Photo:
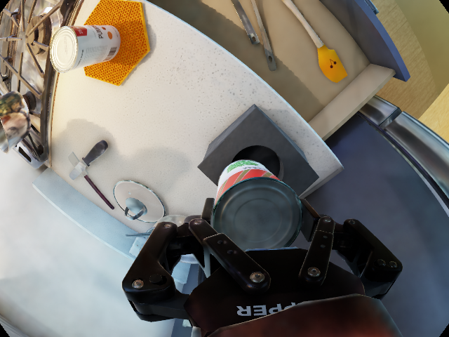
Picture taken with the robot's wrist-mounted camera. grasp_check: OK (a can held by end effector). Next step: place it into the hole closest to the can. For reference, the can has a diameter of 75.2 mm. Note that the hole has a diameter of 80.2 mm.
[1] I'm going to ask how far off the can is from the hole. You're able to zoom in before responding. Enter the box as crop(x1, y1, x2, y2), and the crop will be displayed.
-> crop(140, 100, 300, 260)
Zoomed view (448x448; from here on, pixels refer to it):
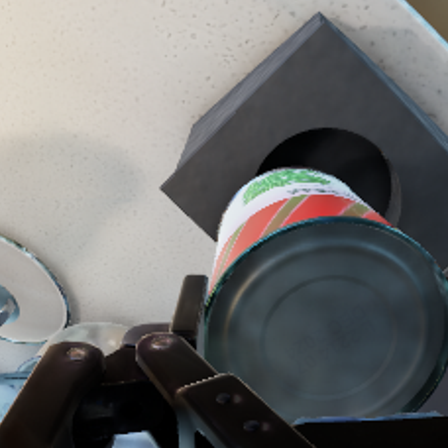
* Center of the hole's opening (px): (326, 204)
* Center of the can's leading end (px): (294, 243)
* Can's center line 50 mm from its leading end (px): (306, 277)
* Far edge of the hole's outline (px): (331, 274)
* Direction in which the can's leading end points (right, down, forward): [0.01, -0.17, 0.99]
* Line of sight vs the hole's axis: 16°
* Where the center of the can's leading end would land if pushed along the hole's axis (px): (294, 227)
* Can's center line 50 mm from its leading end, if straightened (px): (293, 286)
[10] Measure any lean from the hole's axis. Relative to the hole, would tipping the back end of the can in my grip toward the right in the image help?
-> No
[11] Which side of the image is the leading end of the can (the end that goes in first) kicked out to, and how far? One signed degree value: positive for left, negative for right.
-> 6°
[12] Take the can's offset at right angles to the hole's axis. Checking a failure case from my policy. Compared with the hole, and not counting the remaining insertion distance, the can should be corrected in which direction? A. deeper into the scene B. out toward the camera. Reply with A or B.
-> B
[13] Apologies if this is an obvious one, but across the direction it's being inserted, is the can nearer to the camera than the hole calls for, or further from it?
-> further
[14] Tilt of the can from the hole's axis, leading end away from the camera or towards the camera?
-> Away
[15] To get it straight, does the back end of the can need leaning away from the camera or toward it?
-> Away from the camera
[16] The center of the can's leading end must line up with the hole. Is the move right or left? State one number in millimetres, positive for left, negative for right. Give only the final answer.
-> -17.7
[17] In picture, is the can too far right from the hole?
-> No
